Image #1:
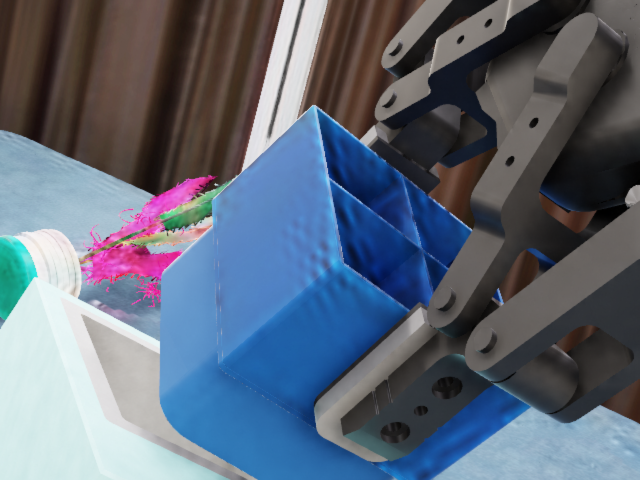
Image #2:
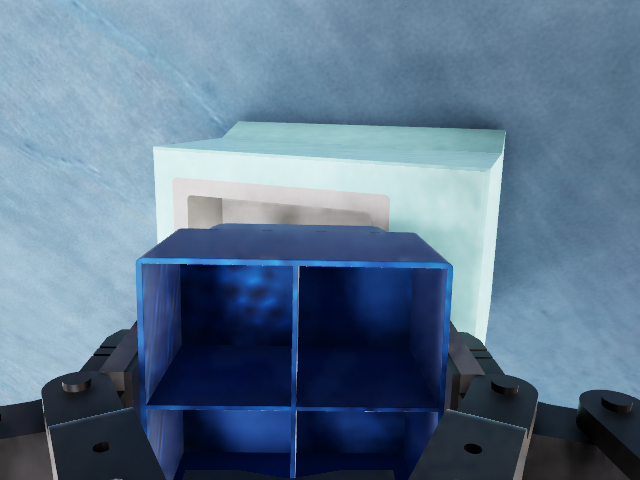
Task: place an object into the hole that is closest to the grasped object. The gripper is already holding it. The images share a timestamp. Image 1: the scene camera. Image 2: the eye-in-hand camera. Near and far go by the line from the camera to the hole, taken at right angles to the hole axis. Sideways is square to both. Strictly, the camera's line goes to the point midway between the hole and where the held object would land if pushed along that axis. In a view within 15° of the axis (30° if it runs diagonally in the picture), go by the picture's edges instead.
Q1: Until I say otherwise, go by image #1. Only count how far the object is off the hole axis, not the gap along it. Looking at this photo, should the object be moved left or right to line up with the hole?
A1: It should be moved left.

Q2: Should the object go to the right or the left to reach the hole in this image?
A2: The left

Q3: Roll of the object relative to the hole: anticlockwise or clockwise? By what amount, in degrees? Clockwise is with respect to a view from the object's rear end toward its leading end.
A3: anticlockwise, 1°

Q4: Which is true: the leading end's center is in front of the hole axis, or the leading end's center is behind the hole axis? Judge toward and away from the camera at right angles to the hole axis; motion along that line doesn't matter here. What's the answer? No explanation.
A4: in front

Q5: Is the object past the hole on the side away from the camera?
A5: No

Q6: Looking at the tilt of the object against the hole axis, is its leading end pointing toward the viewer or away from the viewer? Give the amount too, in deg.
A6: away, 18°

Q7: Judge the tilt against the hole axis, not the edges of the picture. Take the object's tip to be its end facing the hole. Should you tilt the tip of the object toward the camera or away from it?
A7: toward
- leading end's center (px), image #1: [250, 391]
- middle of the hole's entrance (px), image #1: [203, 413]
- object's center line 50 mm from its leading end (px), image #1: [392, 272]
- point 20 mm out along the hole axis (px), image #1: [245, 351]
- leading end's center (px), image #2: [297, 320]
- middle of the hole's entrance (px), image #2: [273, 298]
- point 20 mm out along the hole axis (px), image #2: [246, 318]
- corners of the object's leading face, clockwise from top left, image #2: [198, 222], [398, 226], [389, 412], [200, 410]
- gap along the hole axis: 15.2 mm
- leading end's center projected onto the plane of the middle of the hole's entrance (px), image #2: [314, 304]
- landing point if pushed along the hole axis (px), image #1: [217, 439]

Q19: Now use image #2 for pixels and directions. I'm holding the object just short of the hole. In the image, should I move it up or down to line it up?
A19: up

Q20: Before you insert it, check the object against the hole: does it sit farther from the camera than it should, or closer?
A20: Closer

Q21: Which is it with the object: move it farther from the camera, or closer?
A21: Move it farther from the camera, 10.8 mm.
